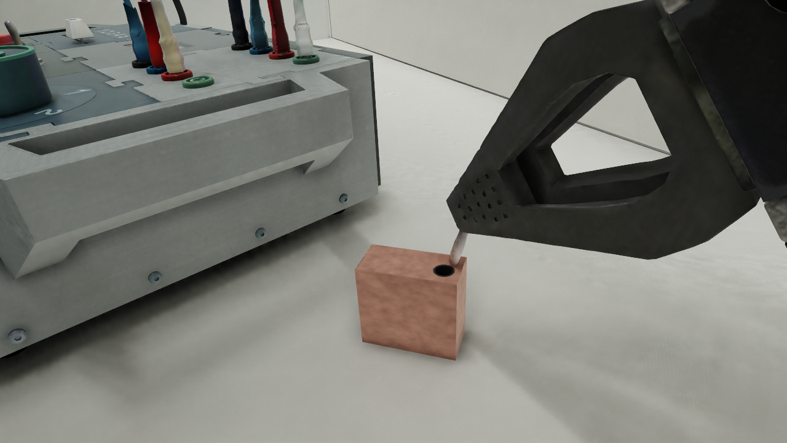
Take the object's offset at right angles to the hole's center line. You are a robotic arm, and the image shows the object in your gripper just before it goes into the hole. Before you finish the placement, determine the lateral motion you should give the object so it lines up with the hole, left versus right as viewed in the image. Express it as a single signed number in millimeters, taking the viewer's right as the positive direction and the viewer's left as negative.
-3 mm

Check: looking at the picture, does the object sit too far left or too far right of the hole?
Too far right

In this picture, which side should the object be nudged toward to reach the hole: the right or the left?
It should be nudged toward the left.

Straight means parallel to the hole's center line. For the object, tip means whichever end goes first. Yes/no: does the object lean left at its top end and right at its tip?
no

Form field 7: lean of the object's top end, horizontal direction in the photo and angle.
Right, 14°

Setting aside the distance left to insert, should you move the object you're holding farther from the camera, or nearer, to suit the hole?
Nearer

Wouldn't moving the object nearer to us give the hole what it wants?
Yes
